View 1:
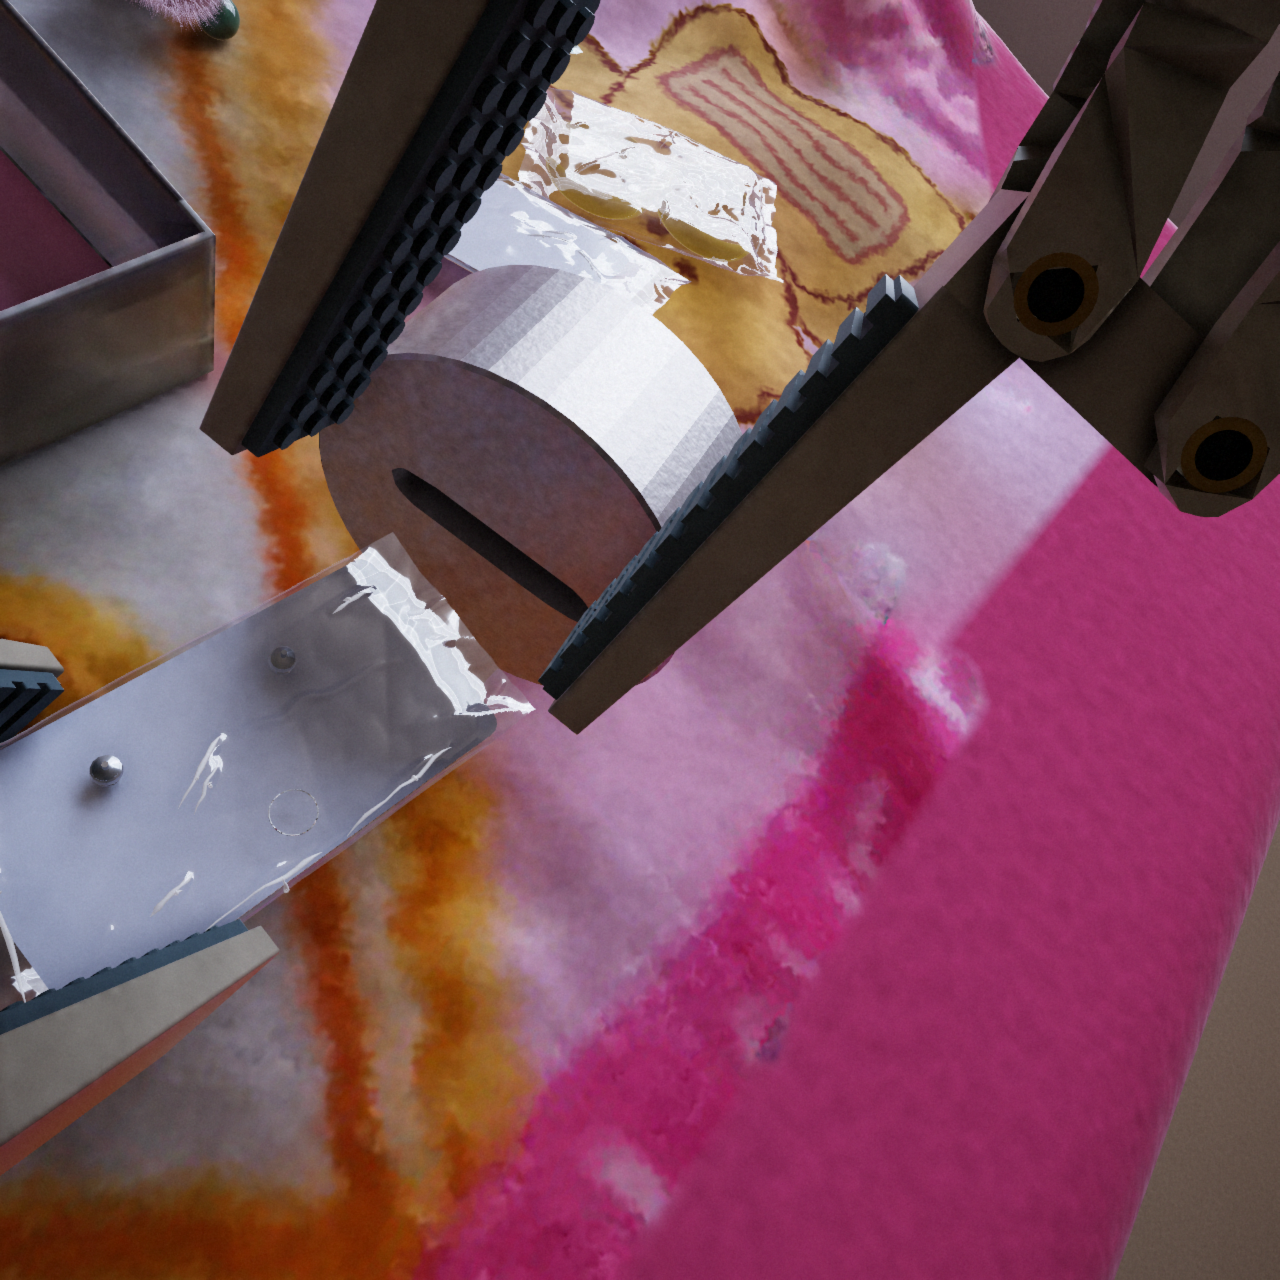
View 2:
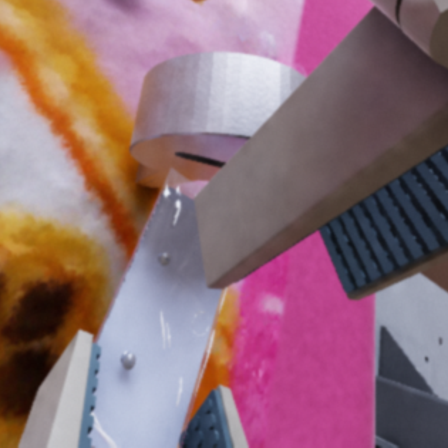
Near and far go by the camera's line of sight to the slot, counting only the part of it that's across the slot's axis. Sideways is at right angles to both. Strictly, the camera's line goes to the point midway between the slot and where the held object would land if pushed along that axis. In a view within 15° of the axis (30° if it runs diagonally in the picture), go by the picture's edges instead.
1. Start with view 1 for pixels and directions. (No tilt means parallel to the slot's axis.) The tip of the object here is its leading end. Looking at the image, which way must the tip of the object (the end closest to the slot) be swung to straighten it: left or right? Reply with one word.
left
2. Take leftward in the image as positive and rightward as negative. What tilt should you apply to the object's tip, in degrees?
16.6°
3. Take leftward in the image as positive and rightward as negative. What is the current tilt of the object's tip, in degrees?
-16.6°
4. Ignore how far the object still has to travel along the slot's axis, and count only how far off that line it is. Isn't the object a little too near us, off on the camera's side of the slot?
No
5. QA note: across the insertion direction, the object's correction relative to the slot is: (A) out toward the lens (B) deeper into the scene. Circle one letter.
A
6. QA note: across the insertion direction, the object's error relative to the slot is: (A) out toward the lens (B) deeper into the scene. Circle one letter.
B
